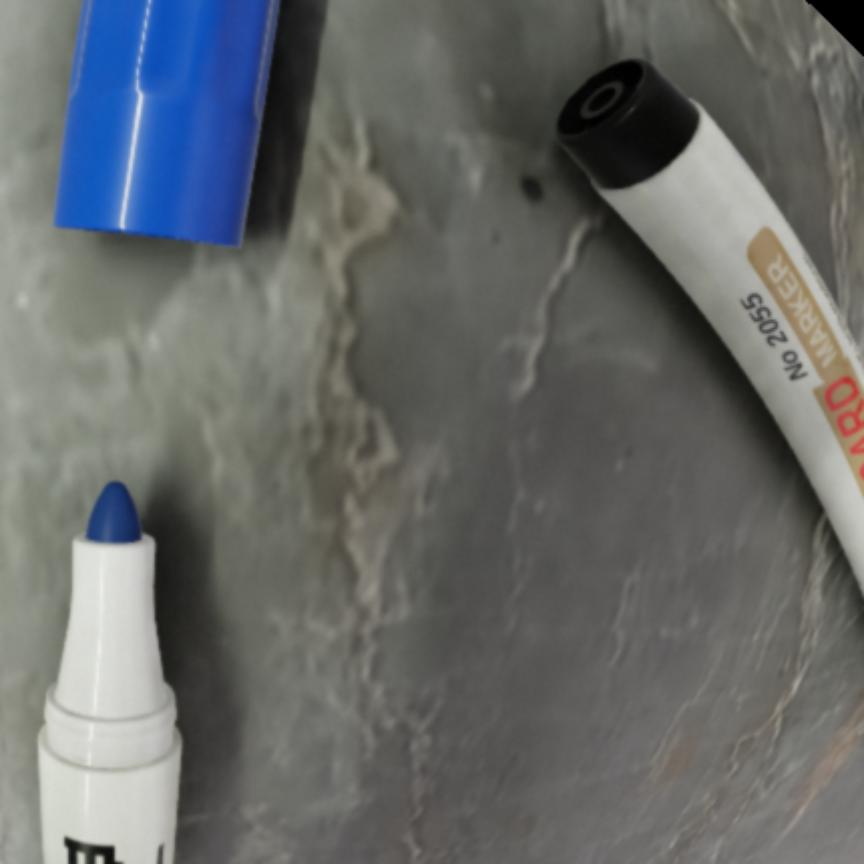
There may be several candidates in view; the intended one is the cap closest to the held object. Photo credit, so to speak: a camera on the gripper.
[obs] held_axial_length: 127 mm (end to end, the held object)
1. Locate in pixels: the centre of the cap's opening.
[147, 235]

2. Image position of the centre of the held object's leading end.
[115, 480]

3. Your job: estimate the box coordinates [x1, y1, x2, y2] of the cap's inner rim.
[66, 228, 228, 246]

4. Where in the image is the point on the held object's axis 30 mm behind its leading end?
[109, 790]

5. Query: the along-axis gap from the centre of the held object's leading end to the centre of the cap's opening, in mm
20 mm

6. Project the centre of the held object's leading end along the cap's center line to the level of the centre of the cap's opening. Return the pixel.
[145, 234]

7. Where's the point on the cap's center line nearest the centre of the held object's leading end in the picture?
[118, 472]

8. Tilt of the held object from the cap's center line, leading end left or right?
Left

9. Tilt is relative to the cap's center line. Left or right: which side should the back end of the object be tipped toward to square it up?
Left

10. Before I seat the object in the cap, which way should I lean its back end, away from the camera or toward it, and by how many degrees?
Away from the camera, by 13 degrees.
